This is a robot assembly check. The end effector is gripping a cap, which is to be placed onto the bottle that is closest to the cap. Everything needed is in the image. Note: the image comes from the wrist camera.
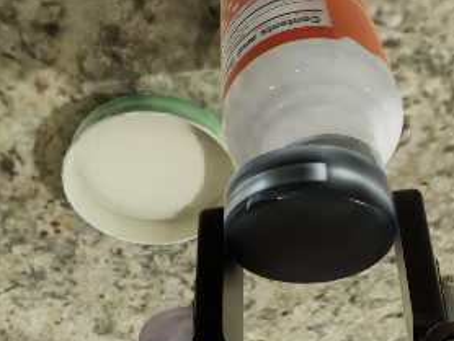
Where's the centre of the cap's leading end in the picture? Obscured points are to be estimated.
[306, 195]
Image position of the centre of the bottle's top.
[323, 183]
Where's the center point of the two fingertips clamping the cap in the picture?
[310, 222]
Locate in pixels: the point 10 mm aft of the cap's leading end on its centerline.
[308, 230]
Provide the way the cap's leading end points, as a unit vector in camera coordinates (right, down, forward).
[0.00, -0.80, 0.60]
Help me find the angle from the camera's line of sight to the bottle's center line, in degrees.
42°
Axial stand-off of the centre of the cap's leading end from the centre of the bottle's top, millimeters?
5.8 mm
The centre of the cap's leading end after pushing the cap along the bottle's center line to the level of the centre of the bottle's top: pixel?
[304, 180]
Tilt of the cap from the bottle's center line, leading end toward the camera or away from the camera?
Toward
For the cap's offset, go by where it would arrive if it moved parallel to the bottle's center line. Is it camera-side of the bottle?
Yes.
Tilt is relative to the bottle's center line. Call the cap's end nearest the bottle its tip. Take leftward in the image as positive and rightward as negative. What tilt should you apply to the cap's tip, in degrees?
4°
